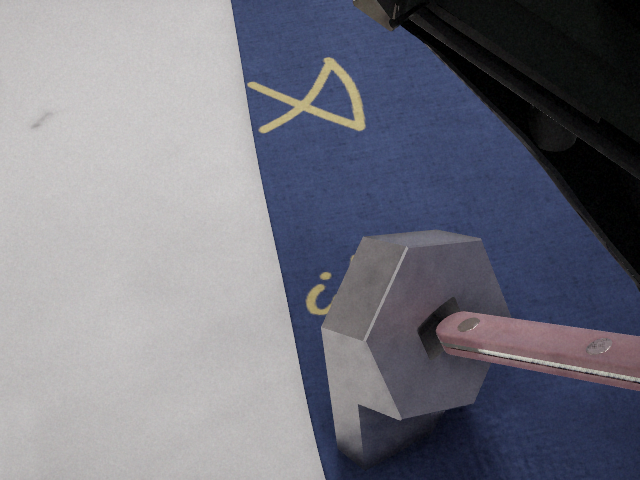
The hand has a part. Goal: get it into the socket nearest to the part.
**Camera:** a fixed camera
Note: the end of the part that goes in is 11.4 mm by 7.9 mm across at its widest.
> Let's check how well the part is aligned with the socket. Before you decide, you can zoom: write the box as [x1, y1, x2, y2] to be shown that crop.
[380, 230, 550, 400]
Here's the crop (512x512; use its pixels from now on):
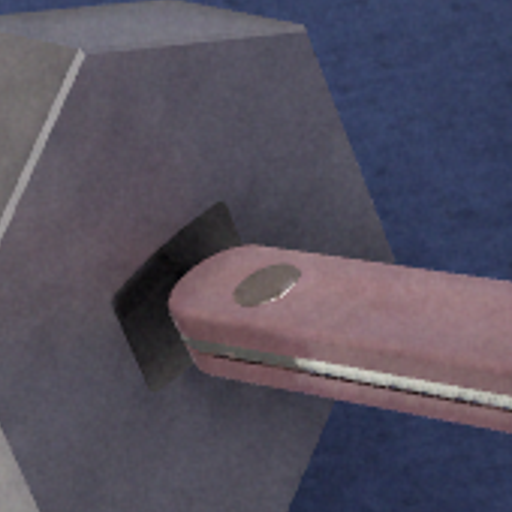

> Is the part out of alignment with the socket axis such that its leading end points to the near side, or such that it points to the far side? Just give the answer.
far side

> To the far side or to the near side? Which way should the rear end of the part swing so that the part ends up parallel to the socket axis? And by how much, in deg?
far side, 4°

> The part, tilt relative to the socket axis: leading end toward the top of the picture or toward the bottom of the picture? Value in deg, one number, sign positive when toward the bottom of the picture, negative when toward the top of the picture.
5

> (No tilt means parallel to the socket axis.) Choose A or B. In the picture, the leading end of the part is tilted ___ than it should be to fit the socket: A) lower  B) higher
A

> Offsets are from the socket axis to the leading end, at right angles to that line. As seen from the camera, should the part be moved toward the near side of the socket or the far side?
near

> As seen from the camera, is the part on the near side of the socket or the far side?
far

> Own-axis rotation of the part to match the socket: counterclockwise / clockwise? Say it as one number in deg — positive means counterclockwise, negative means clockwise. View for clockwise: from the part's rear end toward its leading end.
1

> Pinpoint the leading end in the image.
(199, 304)

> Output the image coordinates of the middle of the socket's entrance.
(187, 296)

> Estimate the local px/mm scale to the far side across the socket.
7.6

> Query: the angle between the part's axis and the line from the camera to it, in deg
42°

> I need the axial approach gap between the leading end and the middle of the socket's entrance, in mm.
1 mm

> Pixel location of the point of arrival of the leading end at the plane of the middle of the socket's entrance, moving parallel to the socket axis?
(191, 301)
